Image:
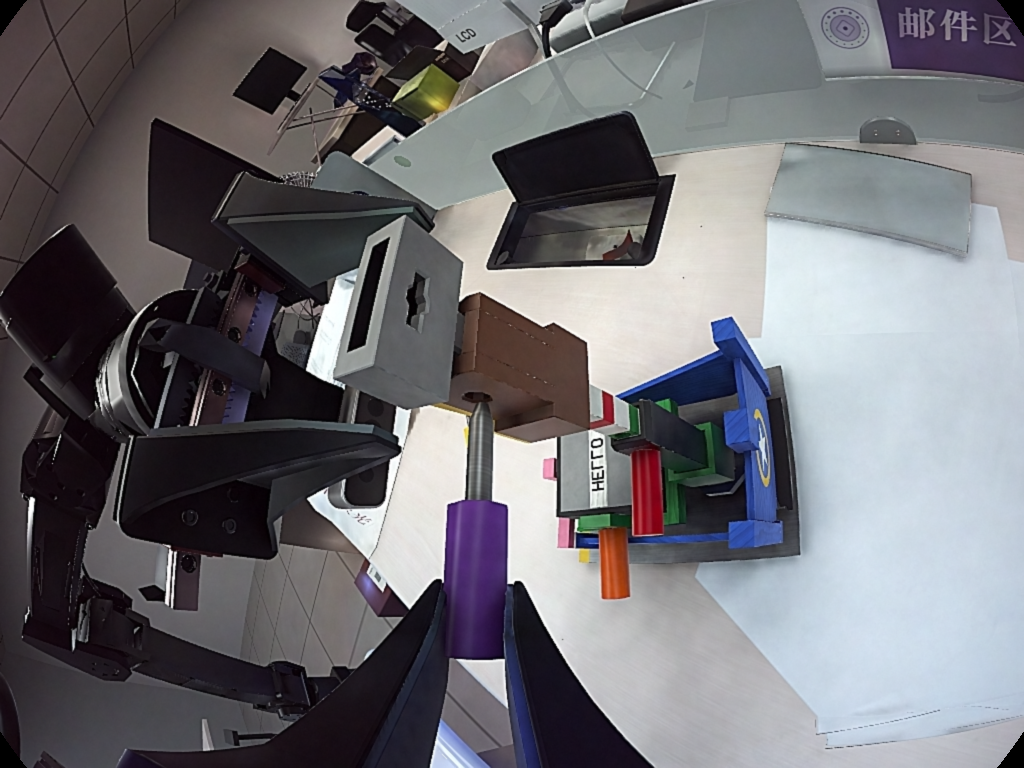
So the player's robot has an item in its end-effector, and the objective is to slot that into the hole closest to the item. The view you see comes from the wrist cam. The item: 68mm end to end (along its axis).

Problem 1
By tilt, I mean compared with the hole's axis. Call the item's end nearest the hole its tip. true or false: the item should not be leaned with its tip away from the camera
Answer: true
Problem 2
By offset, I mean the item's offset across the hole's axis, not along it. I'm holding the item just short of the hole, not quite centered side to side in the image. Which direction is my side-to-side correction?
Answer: Leftward.
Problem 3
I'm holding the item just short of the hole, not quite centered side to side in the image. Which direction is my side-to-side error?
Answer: Rightward.
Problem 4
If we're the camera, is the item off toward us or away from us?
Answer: toward us
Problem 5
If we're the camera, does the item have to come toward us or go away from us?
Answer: away from us
